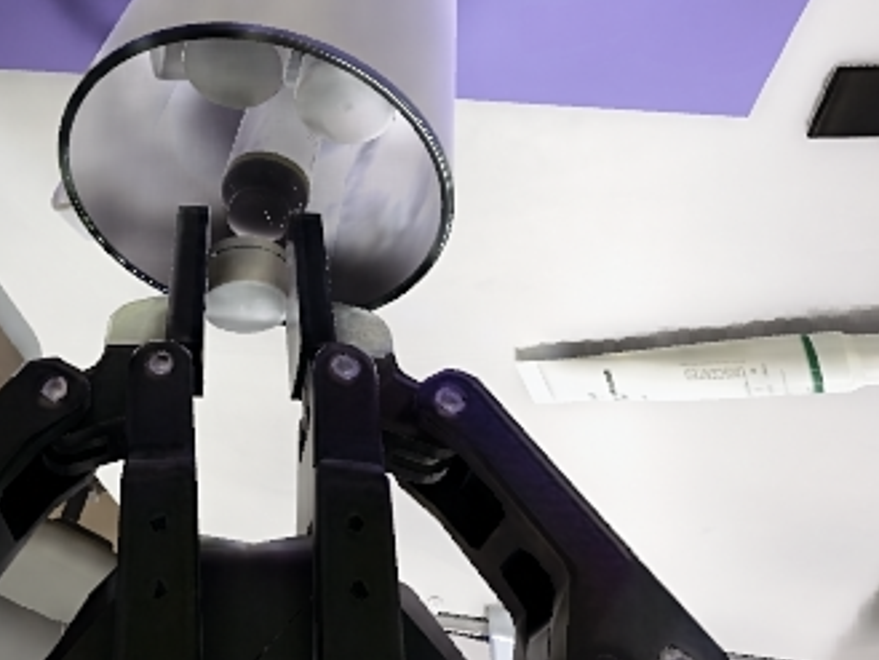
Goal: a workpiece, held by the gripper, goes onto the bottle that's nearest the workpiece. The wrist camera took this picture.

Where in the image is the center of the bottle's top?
(256, 221)
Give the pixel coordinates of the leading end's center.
(245, 263)
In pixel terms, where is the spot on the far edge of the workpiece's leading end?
(238, 290)
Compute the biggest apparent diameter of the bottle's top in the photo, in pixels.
61
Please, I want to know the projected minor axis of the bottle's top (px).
42
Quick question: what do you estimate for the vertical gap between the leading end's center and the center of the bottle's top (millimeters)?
16
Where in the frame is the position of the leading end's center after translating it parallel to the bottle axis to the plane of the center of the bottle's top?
(258, 217)
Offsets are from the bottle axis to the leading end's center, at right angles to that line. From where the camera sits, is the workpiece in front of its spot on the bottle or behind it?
in front
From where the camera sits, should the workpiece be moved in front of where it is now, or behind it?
behind
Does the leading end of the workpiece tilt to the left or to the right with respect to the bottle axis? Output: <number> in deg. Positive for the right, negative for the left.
-12
